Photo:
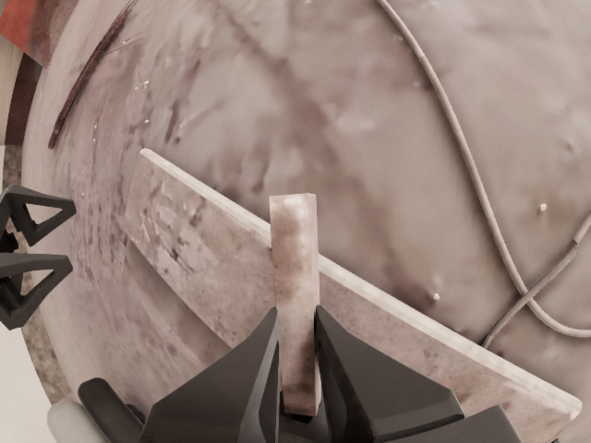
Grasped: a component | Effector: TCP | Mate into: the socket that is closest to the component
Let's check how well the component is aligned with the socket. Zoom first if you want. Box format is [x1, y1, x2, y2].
[220, 283, 380, 443]
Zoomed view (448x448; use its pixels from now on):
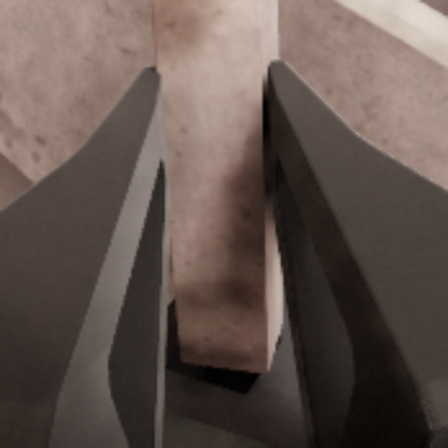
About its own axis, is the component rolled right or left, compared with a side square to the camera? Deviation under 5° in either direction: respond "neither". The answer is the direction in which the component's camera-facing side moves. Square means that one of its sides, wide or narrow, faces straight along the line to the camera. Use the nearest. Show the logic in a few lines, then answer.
Across its leading end, its midline runs from (192, 337) to (276, 347)
Square to the camera, that would run from (190, 344) to (276, 340)
So it's rolled about 15° left
=> Left
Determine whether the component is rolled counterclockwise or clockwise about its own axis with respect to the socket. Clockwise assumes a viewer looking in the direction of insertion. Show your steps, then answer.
Across its leading end, its midline runs from (192, 337) to (276, 347)
Matched to the socket, that would run from (195, 331) to (273, 353)
So it's rolled about 12° counterclockwise
=> Counterclockwise
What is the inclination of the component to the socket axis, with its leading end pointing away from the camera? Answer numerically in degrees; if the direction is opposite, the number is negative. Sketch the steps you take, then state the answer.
If it were straight, the component would be seen about 46° from end-on
It's seen about 46° from end-on
Its back end leans 46 - 46 = 0°
=> 0
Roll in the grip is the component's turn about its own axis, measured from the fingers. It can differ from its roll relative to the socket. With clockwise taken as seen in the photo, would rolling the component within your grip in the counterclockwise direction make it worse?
No
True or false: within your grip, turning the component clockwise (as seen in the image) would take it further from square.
True
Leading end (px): (233, 342)
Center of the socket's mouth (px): (222, 353)
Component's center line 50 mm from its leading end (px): (222, 115)
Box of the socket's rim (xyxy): [159, 315, 283, 395]
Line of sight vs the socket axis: 45°
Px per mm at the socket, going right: 5.4
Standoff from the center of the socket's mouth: 1.9 mm
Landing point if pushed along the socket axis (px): (233, 349)
